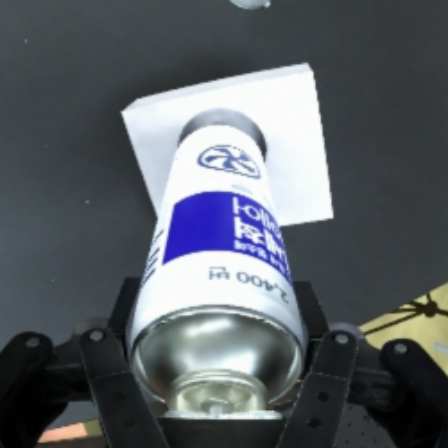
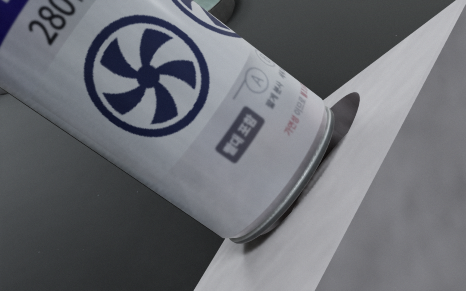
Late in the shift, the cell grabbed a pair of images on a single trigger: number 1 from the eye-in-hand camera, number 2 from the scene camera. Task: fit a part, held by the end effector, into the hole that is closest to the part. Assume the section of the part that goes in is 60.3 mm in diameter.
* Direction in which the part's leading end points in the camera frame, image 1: [-0.03, -0.51, 0.86]
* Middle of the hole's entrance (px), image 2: (305, 162)
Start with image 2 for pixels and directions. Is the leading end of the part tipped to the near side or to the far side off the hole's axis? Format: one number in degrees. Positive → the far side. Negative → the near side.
6
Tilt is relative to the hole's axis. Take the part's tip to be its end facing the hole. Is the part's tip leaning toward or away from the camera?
It's leaning away from the camera.
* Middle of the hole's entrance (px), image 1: (221, 151)
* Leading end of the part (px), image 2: (281, 175)
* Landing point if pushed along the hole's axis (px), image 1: (219, 162)
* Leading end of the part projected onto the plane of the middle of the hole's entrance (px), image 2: (291, 182)
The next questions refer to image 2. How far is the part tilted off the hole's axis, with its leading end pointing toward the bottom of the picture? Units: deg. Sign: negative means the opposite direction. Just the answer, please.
1
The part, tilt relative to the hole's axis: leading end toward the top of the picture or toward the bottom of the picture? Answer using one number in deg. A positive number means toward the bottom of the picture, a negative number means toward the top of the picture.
1
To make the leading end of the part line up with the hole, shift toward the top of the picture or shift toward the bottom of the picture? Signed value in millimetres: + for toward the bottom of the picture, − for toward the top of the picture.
-9
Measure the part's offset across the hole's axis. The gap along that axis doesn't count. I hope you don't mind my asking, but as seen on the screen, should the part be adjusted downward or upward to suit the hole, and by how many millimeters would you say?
Upward, 9 mm
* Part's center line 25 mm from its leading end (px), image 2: (225, 134)
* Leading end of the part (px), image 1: (218, 165)
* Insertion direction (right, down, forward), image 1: [0.08, -0.51, 0.86]
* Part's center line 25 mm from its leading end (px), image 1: (218, 181)
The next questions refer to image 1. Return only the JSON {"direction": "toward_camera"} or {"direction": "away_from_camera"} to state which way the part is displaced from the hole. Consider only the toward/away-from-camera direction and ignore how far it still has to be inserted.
{"direction": "away_from_camera"}
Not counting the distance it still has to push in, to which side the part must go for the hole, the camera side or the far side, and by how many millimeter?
To the camera side, 9 mm.
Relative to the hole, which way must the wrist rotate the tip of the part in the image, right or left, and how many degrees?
Right, 6 degrees
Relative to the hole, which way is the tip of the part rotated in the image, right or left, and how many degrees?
Left, 6 degrees
